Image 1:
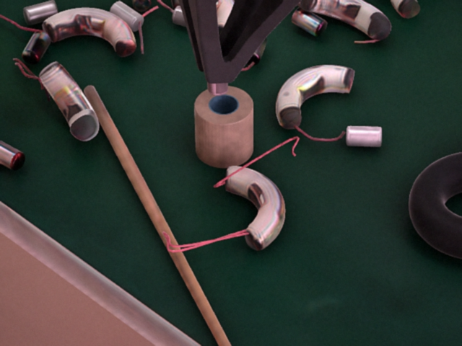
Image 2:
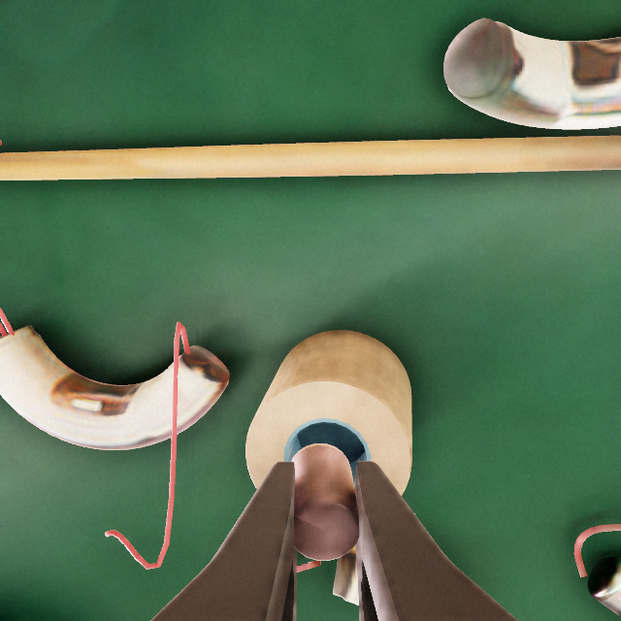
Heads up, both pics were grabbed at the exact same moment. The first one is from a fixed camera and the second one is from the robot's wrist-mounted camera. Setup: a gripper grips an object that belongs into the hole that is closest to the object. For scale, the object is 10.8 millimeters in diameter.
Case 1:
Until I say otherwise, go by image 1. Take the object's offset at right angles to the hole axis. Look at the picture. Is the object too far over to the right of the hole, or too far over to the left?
left
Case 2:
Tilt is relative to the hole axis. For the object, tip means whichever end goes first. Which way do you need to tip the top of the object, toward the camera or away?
toward
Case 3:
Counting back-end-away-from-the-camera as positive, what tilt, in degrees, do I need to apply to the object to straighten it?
-8.9 degrees
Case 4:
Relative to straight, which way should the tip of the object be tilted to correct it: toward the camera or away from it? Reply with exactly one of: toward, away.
away
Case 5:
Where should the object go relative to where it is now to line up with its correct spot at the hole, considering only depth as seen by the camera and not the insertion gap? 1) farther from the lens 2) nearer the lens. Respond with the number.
1
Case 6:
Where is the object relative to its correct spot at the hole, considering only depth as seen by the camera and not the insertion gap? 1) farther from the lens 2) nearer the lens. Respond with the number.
2
